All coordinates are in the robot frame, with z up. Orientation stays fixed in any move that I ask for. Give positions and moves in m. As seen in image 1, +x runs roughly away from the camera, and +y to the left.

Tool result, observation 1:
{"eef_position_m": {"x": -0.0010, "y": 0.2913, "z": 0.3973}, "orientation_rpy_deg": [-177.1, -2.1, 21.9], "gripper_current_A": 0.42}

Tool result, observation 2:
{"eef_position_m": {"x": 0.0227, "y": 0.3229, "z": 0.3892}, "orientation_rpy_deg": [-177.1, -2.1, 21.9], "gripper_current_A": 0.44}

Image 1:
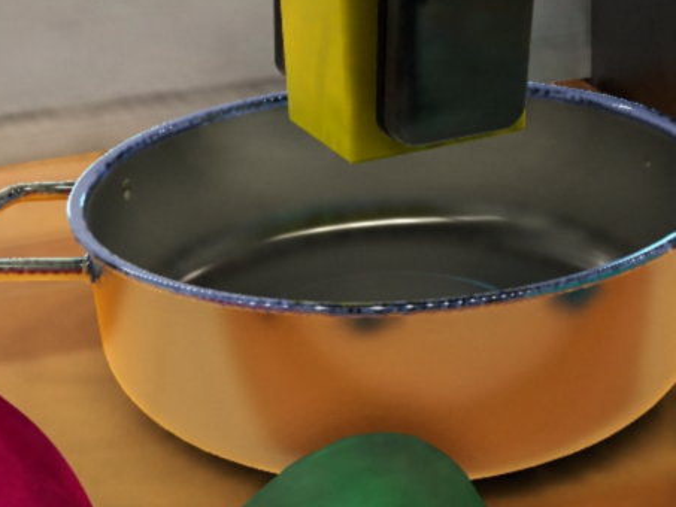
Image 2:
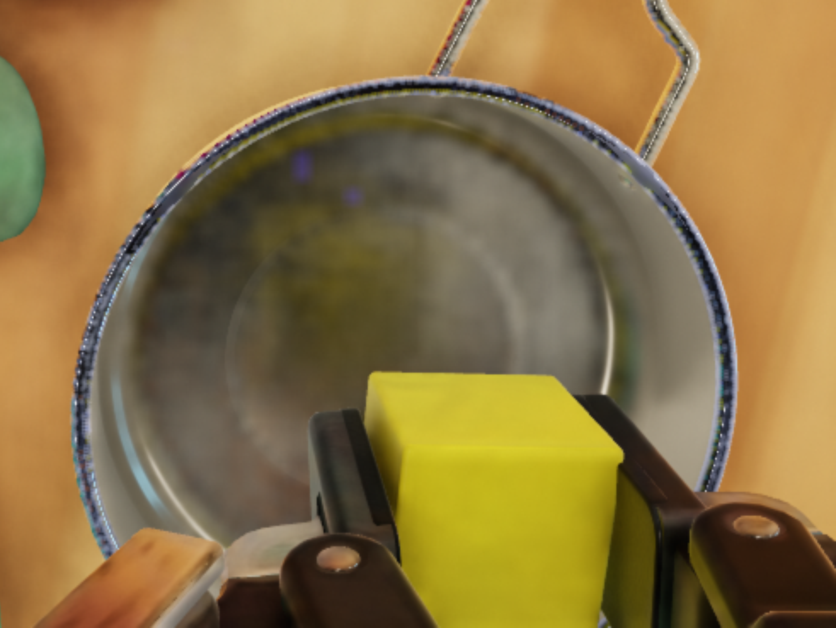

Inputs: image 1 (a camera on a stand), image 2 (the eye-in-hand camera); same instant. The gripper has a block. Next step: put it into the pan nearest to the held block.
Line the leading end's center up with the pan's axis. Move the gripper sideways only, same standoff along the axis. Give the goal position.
{"x": 0.0165, "y": 0.3273, "z": 0.3892}
